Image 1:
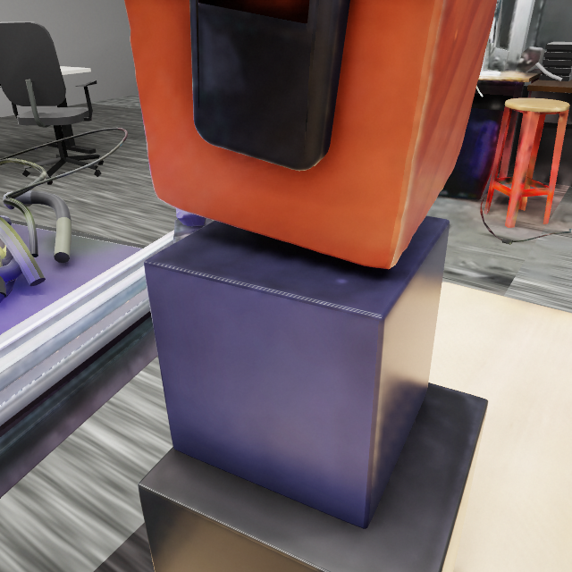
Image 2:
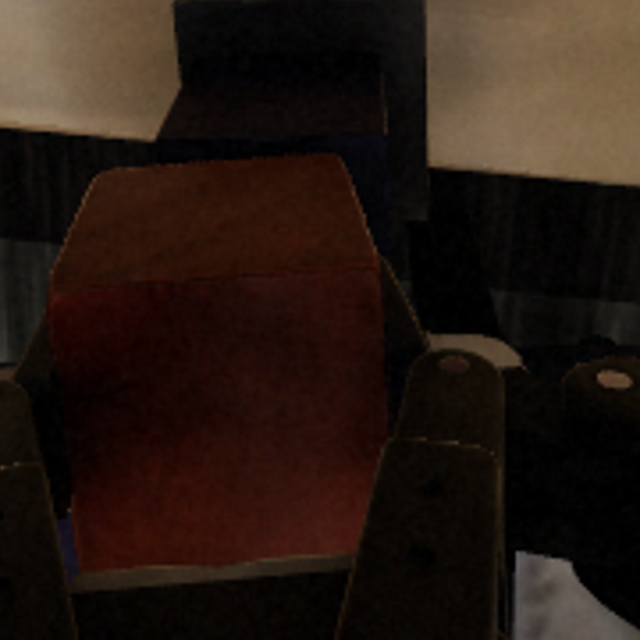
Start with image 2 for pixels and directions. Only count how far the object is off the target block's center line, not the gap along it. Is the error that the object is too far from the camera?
Yes
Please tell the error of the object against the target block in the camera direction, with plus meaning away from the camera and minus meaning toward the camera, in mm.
+4.5 mm
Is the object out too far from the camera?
Yes
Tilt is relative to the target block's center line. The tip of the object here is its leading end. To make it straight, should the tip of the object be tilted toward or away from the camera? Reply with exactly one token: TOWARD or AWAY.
TOWARD
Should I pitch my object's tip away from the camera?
No.
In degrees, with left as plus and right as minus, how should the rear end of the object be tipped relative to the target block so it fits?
+7°
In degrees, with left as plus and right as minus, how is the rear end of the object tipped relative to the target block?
-7°
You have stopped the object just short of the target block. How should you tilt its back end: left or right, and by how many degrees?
Left, 7°
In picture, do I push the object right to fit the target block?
Yes
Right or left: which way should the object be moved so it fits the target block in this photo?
right
